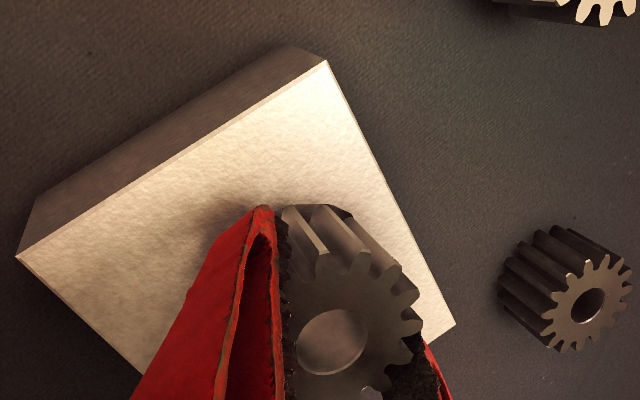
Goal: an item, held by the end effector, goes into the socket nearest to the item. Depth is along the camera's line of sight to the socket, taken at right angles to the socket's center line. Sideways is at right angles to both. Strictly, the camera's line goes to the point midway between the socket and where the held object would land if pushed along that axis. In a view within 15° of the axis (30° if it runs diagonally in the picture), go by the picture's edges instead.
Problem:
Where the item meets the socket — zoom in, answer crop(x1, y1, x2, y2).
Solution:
crop(150, 50, 500, 400)
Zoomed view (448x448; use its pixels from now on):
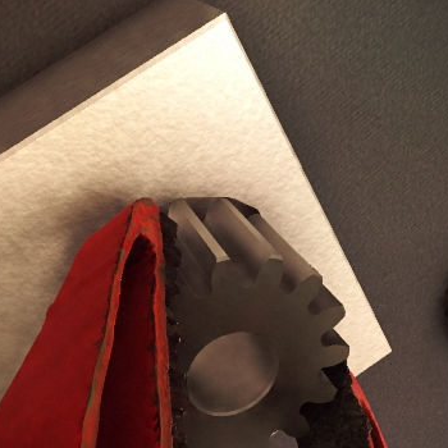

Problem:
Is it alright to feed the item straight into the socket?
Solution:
No. Swing the item's back end 3° further from the camera, pivoting on its leading end. Move the item 3.0 mm further from the camera. Then slide it straight in.

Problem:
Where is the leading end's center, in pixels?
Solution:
(188, 297)

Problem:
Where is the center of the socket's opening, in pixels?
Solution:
(193, 300)

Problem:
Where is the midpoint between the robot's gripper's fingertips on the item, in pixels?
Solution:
(217, 316)

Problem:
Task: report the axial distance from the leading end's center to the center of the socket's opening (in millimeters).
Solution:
2.5

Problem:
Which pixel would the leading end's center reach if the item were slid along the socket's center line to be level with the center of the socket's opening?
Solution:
(184, 291)

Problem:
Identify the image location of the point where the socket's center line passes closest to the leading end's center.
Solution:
(196, 307)
